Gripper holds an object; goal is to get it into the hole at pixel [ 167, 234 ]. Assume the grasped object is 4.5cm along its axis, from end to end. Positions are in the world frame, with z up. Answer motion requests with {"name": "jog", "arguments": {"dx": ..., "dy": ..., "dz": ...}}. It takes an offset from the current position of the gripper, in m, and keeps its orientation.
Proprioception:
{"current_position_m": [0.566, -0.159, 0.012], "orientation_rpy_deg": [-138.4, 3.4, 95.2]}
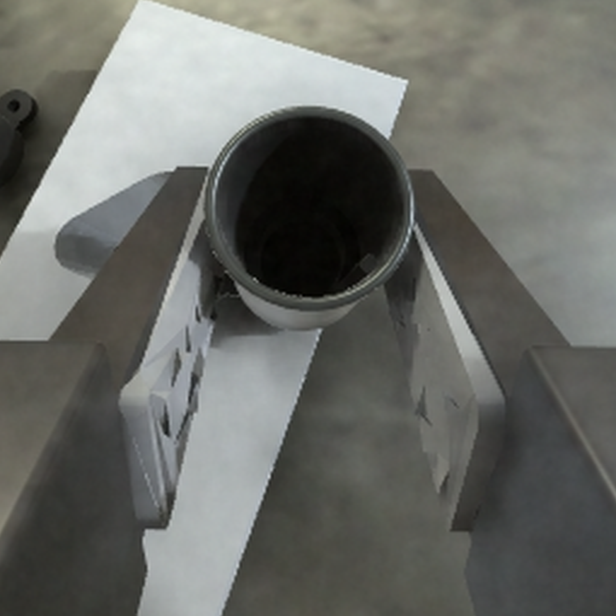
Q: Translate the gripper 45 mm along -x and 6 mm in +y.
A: {"name": "jog", "arguments": {"dx": -0.045, "dy": 0.006, "dz": 0.000}}
